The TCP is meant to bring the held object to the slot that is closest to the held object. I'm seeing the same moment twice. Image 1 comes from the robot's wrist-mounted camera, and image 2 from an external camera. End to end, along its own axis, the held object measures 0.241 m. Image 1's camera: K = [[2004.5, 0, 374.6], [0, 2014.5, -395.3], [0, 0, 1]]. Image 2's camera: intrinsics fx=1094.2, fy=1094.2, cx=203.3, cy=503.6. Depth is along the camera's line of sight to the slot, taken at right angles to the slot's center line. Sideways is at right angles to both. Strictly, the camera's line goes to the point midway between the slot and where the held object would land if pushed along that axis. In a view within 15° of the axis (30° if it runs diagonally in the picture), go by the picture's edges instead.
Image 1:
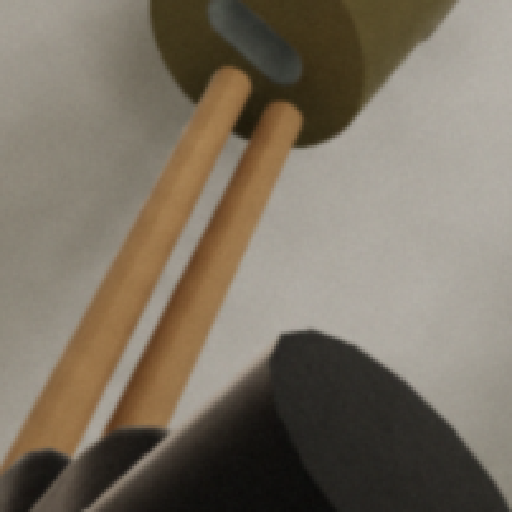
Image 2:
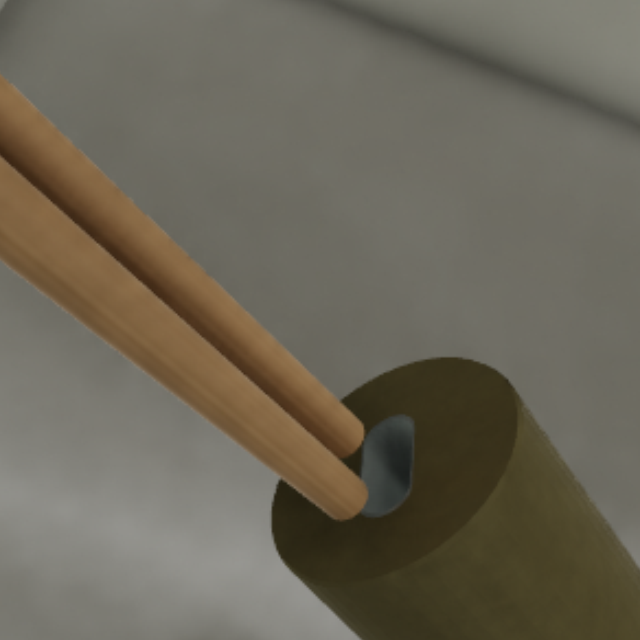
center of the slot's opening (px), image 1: (254, 39)
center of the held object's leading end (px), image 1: (260, 94)
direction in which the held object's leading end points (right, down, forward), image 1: [0.27, -0.43, 0.86]
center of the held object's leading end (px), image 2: (350, 472)
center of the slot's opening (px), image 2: (386, 464)
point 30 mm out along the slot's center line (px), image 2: (222, 271)
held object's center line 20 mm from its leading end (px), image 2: (238, 375)
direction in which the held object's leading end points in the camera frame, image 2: [0.60, 0.42, 0.68]
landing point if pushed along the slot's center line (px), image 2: (377, 502)
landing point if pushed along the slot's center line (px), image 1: (282, 71)

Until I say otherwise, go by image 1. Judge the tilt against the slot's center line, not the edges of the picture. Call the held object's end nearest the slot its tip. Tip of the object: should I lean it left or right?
Right.

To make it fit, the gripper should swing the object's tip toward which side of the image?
Right

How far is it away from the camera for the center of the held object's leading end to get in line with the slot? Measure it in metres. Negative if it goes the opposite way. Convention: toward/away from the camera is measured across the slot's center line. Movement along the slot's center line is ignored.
-0.0004
